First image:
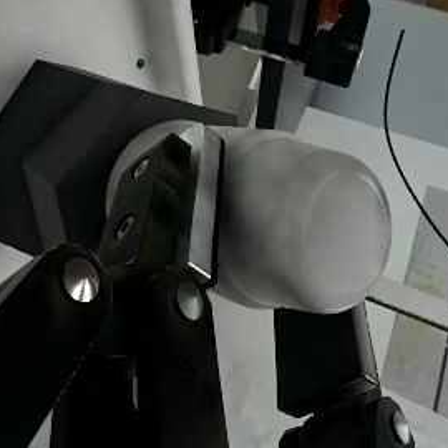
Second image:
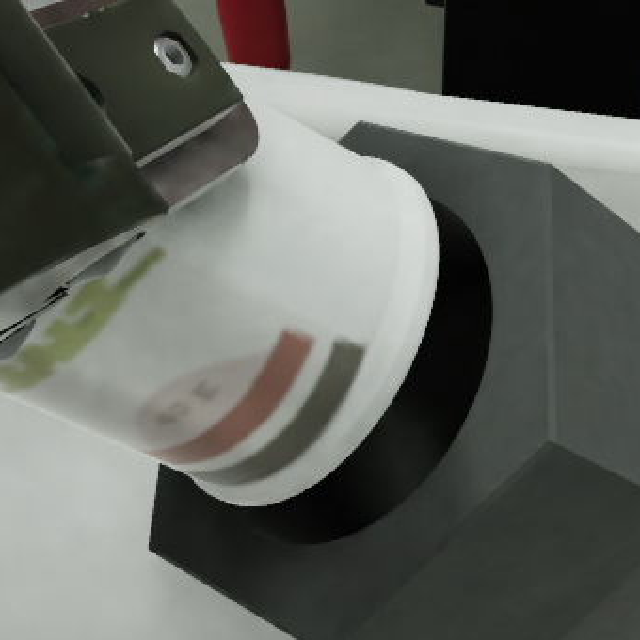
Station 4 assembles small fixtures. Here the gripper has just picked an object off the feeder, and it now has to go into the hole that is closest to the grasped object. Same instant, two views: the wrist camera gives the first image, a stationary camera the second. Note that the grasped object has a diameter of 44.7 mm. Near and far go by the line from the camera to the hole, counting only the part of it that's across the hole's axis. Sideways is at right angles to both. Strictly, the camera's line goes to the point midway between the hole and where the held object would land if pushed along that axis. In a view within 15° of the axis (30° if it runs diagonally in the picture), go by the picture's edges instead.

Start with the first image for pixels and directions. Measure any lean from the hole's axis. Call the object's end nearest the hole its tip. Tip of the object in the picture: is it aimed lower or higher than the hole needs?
lower
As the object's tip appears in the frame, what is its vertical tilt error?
Tip tilted down
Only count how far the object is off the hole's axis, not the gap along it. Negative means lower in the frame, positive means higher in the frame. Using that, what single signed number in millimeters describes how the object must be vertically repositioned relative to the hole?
-3.1 mm
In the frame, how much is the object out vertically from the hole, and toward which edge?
3.1 mm, toward the top edge
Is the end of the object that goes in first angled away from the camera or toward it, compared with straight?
away
